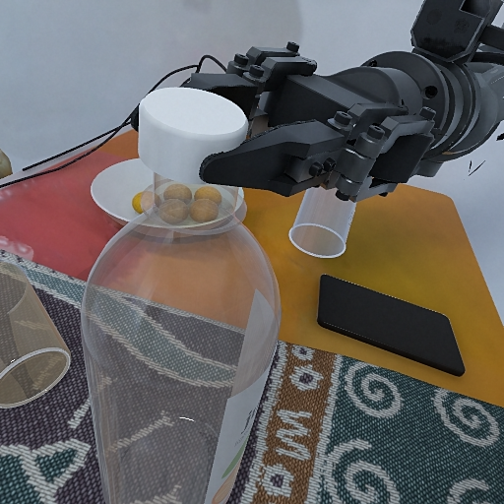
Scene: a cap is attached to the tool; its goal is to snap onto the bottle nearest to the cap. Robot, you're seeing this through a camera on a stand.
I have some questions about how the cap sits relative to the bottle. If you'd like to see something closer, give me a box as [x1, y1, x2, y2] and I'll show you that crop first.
[100, 60, 310, 270]
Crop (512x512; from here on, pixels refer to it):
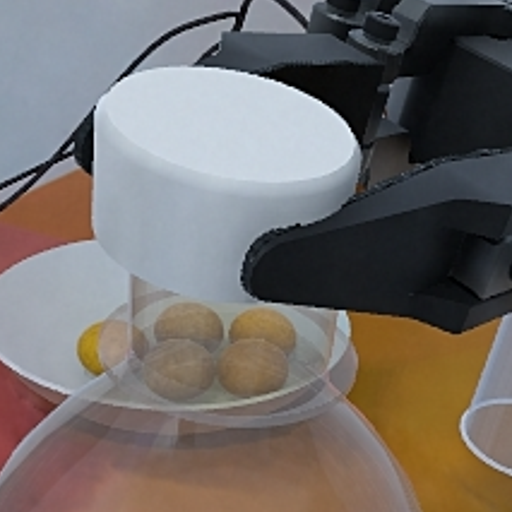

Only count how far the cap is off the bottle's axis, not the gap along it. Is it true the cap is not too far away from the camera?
Yes

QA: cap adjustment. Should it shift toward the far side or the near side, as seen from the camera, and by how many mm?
Far side, 1.5 mm

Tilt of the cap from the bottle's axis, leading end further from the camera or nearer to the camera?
further

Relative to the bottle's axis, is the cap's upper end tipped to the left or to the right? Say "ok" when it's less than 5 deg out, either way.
ok

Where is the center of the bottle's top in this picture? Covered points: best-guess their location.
(231, 338)

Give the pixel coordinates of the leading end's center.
(219, 232)

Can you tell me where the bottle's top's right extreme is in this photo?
(358, 351)

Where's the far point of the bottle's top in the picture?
(235, 281)

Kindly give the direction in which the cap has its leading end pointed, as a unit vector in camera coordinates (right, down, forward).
[-0.21, 0.71, 0.67]

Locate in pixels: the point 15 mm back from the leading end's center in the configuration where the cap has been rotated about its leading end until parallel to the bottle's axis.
(228, 117)

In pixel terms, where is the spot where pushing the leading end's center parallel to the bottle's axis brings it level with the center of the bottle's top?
(211, 341)

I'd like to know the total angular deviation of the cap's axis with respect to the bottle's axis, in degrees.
7 deg
